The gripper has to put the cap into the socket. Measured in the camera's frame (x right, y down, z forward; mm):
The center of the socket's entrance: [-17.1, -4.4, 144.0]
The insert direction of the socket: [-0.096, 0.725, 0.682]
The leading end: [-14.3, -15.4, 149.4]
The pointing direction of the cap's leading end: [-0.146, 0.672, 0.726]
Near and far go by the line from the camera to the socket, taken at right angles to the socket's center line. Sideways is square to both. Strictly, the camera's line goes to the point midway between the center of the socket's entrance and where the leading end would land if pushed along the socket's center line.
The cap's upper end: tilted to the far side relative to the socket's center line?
No
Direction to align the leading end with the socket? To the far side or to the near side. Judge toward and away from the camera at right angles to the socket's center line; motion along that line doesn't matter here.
Near side
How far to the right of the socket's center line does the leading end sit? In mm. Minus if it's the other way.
3
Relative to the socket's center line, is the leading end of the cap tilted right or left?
Left
